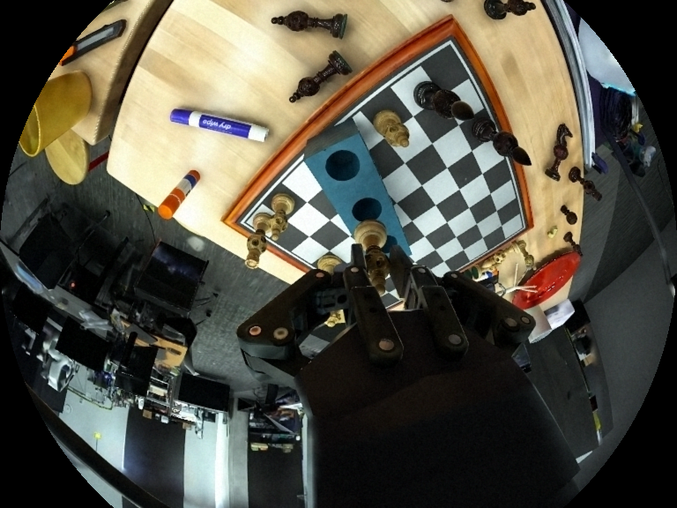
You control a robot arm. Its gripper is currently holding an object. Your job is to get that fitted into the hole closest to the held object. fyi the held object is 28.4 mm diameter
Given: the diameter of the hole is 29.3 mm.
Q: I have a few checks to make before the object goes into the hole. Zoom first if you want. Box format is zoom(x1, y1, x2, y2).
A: zoom(280, 150, 460, 330)
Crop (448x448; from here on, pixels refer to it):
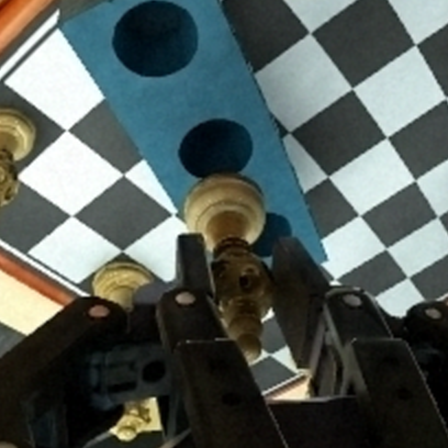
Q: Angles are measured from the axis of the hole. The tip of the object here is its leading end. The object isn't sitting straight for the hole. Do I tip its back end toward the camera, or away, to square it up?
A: Away
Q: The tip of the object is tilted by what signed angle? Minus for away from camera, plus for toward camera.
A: -8°
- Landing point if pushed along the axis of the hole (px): [210, 146]
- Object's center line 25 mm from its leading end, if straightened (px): [235, 259]
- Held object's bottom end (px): [224, 206]
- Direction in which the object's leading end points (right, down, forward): [0.00, -0.63, 0.78]
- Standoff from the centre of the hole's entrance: 35.5 mm
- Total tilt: 8 degrees
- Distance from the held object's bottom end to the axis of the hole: 3.1 mm
